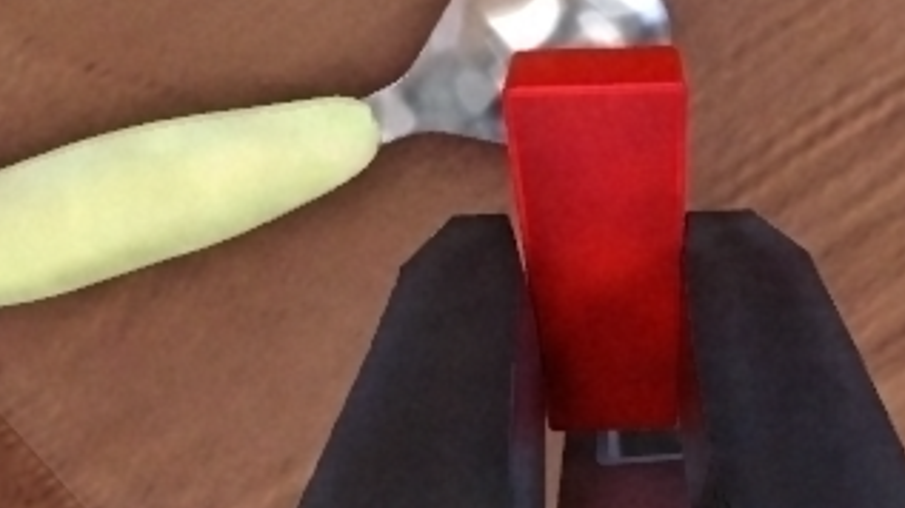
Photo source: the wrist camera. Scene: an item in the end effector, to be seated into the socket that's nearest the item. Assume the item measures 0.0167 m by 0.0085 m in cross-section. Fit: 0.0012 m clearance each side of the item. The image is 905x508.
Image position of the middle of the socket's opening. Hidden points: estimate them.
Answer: (679, 421)
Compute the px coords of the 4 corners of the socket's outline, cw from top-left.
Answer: (610, 397), (745, 386), (757, 447), (608, 458)
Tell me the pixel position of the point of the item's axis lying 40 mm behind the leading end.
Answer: (599, 146)
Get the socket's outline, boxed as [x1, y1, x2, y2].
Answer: [608, 386, 757, 458]
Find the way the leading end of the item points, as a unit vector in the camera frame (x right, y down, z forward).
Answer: [0.02, 0.80, 0.60]
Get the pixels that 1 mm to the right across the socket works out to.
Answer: 7.5
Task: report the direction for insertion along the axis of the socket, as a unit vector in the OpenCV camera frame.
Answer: [0.11, 0.86, 0.50]
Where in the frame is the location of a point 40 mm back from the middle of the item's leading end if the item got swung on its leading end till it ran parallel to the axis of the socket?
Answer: (566, 127)
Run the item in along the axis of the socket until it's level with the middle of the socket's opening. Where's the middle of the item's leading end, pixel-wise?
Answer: (616, 426)
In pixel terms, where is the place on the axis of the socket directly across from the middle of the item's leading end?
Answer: (677, 401)
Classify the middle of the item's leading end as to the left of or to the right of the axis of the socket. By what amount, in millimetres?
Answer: Left, 8.5 mm
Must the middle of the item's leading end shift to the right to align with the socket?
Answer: Yes
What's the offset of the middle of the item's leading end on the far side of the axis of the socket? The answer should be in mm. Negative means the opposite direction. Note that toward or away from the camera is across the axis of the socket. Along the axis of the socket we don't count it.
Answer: +0.7
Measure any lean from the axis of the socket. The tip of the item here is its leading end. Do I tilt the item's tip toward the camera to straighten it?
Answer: Yes.
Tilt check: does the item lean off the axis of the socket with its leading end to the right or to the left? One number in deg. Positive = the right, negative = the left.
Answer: -5
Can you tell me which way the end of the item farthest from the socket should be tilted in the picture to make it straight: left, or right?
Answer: Left
